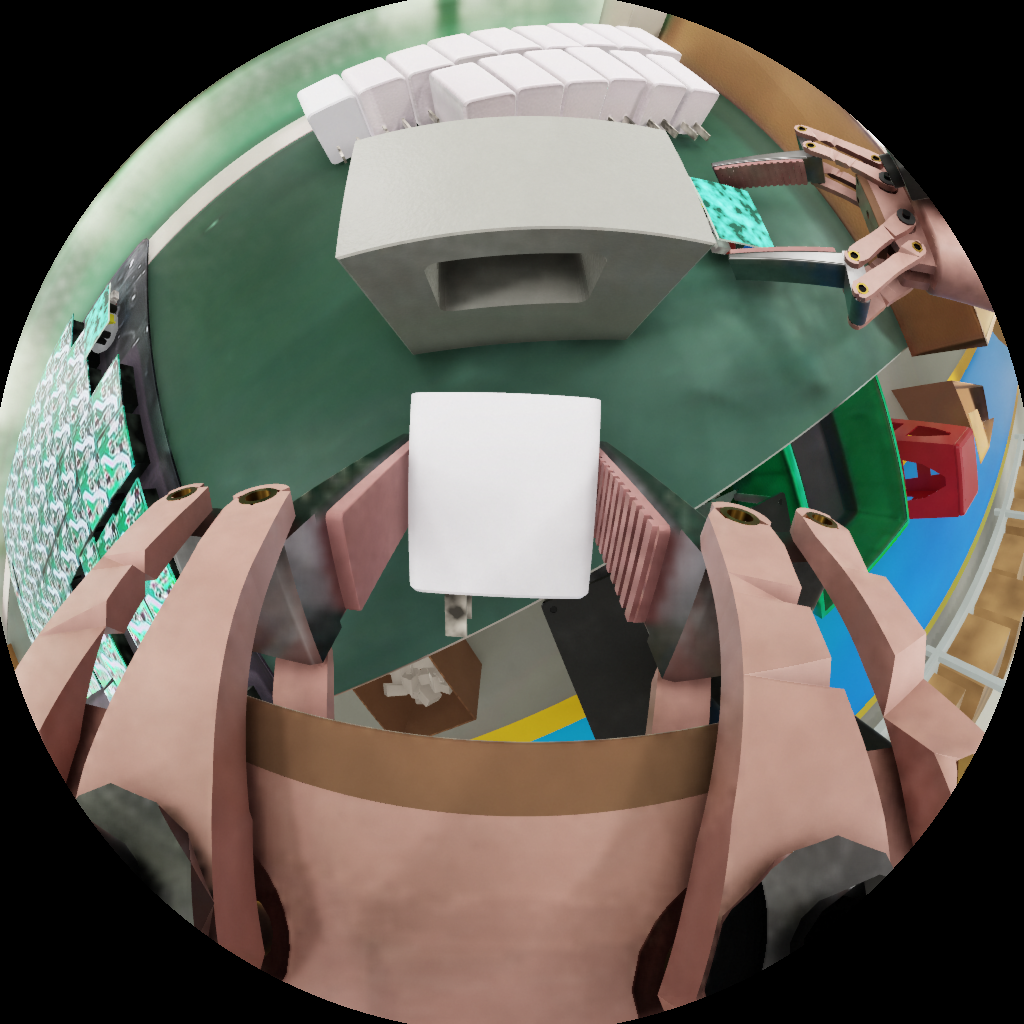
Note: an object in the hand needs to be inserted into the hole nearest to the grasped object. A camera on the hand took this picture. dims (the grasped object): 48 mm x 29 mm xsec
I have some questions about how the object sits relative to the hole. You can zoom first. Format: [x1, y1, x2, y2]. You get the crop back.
[190, 30, 800, 640]
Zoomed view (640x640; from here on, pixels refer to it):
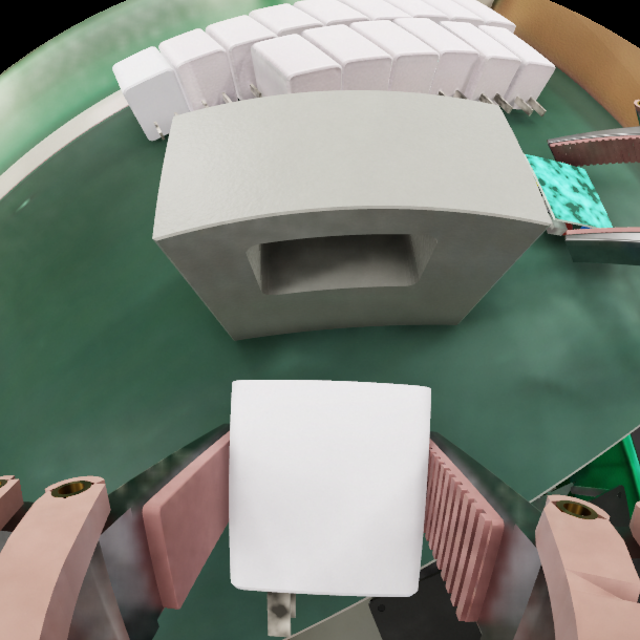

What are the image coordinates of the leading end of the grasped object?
[332, 390]

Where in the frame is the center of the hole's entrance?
[341, 265]

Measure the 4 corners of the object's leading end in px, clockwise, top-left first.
[228, 380], [434, 387], [411, 402], [255, 396]

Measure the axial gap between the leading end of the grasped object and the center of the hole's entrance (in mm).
38

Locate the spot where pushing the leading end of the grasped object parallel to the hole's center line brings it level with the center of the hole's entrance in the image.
[320, 266]

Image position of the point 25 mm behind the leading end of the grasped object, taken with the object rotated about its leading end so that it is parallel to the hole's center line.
[340, 484]

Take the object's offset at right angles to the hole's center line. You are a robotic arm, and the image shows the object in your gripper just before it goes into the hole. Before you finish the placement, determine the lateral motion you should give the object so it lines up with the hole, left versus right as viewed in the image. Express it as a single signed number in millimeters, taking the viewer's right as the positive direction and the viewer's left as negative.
+6 mm

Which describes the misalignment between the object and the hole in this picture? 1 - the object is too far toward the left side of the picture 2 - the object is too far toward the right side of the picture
1

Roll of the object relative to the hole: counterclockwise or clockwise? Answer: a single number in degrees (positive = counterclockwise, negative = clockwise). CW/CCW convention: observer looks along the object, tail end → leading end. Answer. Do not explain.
1

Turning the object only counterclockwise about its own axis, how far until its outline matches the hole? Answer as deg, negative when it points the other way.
-1

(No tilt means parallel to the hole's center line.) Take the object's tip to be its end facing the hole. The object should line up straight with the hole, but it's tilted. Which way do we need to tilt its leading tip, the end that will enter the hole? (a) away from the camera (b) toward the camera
a

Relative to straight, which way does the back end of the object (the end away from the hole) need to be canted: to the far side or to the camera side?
Camera side

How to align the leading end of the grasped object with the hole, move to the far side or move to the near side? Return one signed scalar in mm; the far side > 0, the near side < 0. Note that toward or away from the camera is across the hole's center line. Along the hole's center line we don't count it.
1

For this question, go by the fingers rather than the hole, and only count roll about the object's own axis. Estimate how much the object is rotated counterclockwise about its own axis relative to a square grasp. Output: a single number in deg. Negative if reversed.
1

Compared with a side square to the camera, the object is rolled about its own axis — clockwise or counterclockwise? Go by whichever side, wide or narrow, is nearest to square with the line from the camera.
Counterclockwise

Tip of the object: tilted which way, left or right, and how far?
8° to the right

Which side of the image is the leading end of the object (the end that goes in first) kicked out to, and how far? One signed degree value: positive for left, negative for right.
-8°
